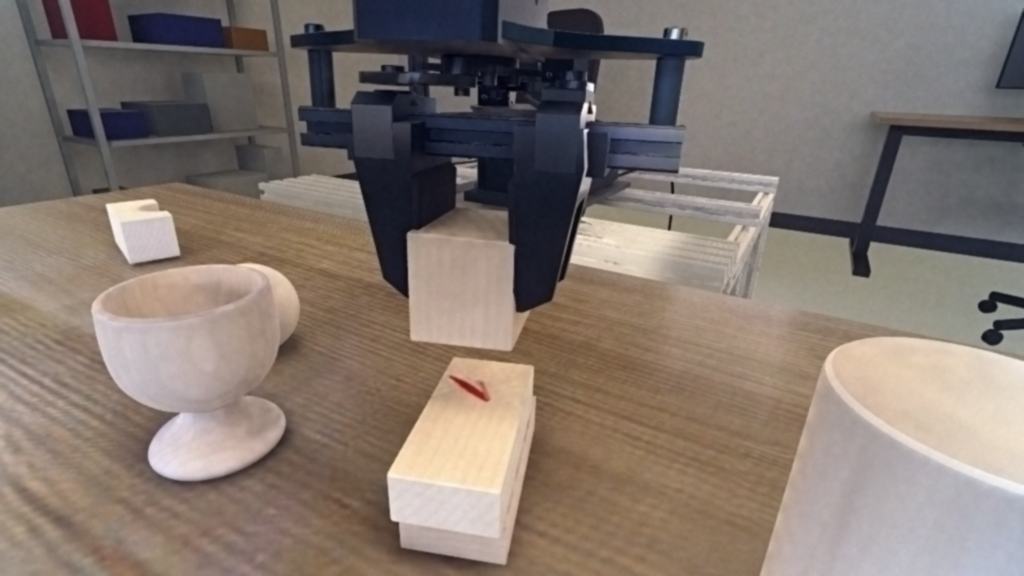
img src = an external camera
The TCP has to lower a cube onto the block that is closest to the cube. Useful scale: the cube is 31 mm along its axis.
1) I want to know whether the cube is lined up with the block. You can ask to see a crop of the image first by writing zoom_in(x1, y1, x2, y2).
zoom_in(230, 126, 680, 576)
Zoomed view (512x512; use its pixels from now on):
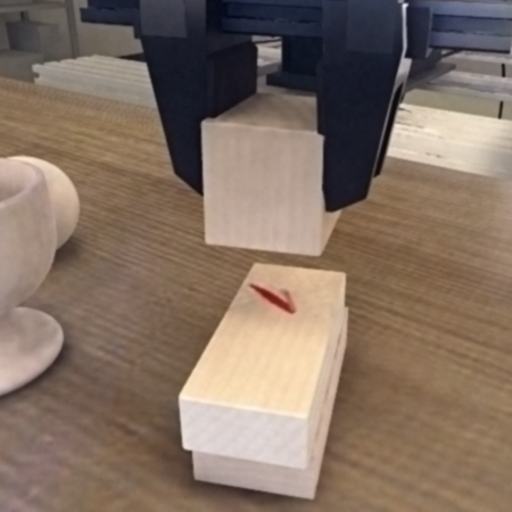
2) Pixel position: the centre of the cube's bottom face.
(279, 225)
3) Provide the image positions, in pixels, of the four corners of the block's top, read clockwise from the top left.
(254, 261), (347, 271), (308, 416), (176, 396)
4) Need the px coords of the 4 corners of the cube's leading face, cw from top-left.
(246, 197), (343, 208), (319, 260), (204, 244)
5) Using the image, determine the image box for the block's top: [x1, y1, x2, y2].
[176, 261, 347, 416]
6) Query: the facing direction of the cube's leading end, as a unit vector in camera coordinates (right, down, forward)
[-0.02, 0.93, 0.38]
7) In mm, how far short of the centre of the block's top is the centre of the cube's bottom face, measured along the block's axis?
23.2 mm
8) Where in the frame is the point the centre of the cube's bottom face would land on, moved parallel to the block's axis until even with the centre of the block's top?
(279, 300)
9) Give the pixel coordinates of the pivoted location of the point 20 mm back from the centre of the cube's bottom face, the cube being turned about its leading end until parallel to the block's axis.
(278, 152)
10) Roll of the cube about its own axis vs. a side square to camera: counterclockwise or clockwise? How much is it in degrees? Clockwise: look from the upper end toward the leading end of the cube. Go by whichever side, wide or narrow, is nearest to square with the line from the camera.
17° clockwise
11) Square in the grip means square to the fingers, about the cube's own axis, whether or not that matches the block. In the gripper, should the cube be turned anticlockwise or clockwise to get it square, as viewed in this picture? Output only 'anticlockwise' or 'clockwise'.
clockwise
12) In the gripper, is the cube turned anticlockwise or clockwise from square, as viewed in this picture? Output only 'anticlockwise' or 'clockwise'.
anticlockwise
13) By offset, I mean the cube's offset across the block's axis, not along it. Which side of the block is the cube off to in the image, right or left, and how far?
Right, 0.8 mm
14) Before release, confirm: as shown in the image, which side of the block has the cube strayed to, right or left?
Right
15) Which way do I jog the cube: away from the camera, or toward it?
toward
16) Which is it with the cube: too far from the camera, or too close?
Too far from the camera, 10.6 mm.
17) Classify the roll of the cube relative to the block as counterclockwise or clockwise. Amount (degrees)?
3° clockwise
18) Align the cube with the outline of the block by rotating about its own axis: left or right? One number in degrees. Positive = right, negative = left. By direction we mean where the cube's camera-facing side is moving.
3
